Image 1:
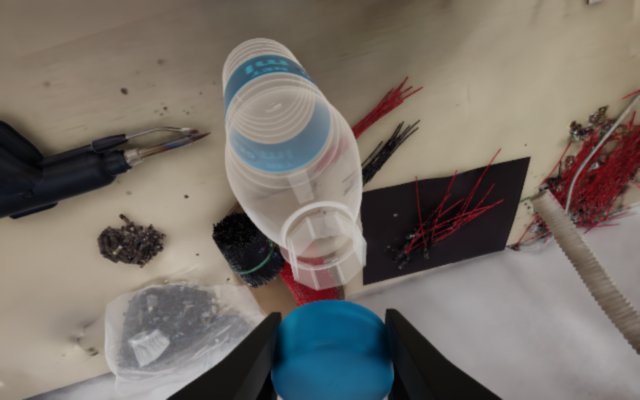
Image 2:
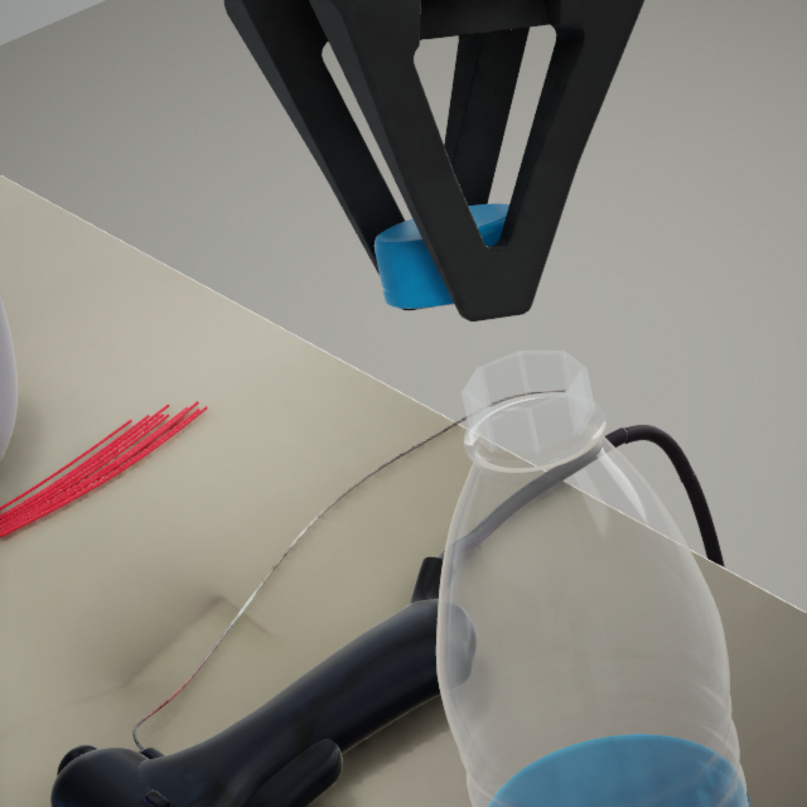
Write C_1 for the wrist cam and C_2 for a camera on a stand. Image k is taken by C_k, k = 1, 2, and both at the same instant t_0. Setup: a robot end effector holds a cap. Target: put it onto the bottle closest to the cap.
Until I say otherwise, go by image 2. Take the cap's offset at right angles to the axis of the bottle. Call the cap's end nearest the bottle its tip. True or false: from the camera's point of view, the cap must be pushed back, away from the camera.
False

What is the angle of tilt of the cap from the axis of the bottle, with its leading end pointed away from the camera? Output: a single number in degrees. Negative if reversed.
-15

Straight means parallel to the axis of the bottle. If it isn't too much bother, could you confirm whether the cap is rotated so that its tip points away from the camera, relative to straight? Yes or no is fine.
No
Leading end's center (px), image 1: (332, 339)
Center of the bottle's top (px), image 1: (330, 262)
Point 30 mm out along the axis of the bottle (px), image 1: (358, 338)
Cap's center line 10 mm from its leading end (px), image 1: (332, 370)
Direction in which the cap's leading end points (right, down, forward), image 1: [0.02, -0.50, 0.87]
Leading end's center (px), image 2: (461, 287)
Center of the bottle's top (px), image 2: (523, 380)
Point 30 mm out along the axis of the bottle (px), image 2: (498, 256)
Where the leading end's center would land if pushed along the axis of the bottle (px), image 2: (481, 382)
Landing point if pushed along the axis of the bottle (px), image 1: (314, 281)

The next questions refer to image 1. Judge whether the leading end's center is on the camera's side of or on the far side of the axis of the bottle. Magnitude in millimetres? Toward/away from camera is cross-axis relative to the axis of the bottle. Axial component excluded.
Far side, 6.2 mm

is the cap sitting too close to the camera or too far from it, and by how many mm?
too far from the camera, 6.2 mm
